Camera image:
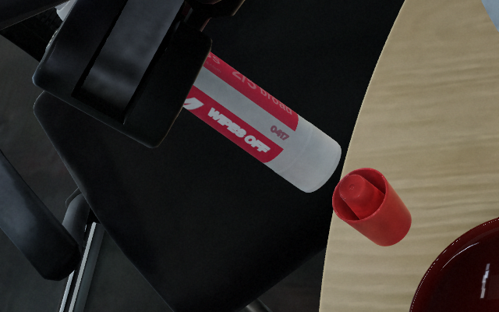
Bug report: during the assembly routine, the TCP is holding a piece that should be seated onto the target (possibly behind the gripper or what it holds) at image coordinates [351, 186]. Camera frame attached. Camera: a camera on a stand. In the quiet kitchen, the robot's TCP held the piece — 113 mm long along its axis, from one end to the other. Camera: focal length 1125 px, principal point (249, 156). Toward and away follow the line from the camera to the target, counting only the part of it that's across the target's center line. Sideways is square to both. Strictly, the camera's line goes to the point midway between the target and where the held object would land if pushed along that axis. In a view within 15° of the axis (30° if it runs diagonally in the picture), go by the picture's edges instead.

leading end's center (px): (322, 168)
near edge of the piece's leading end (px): (330, 178)
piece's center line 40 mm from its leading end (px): (219, 95)
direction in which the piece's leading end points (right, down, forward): [0.77, 0.53, 0.36]
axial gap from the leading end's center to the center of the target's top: 6.2 mm
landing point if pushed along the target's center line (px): (331, 177)
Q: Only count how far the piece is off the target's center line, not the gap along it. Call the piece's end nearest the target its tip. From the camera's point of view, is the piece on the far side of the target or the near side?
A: The far side
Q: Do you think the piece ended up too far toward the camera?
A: No
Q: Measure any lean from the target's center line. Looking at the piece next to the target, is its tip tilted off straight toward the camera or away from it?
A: Its tip is tilted off toward the camera.
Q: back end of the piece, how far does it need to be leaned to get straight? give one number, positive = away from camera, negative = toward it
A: -25°
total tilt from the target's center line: 26°
